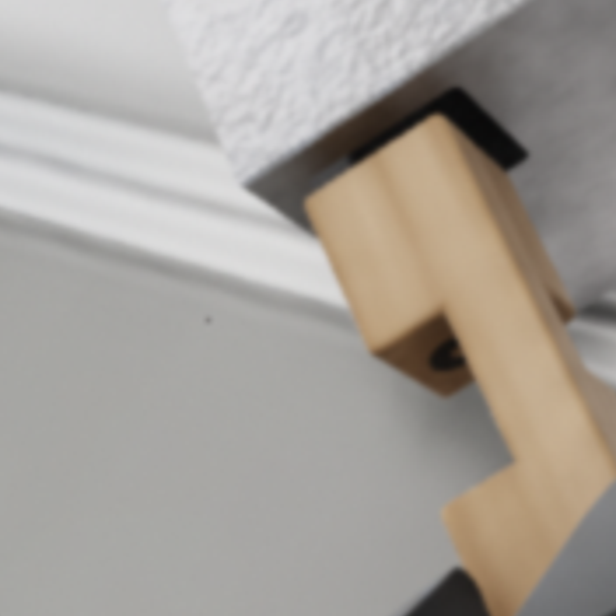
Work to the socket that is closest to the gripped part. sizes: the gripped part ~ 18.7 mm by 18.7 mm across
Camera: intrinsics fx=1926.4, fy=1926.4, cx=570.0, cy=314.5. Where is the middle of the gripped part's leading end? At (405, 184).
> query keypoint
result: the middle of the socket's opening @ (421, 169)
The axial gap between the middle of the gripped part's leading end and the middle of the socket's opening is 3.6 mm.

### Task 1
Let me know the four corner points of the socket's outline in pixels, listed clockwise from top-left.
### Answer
(304, 183), (457, 83), (532, 155), (389, 246)
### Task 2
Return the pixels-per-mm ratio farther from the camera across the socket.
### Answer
4.7
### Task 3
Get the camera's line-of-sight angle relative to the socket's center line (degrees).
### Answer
57°
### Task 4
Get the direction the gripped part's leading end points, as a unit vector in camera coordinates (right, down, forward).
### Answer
[-0.40, -0.80, 0.45]
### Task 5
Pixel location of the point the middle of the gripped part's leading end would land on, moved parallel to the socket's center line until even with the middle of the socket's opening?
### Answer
(394, 160)
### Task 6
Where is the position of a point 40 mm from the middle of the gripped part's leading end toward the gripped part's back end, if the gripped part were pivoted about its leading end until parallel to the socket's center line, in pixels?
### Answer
(541, 479)
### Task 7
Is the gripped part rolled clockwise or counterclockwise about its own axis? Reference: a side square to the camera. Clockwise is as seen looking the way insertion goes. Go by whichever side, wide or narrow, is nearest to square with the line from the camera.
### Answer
Counterclockwise
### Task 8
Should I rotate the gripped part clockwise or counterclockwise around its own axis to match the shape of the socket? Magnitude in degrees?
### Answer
0°
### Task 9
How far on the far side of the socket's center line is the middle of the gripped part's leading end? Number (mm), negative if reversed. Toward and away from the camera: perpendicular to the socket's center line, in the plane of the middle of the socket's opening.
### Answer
-4
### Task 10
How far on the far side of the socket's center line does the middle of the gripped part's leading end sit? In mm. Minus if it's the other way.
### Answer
-4
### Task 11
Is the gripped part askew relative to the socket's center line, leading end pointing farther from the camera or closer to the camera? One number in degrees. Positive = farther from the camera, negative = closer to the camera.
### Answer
0
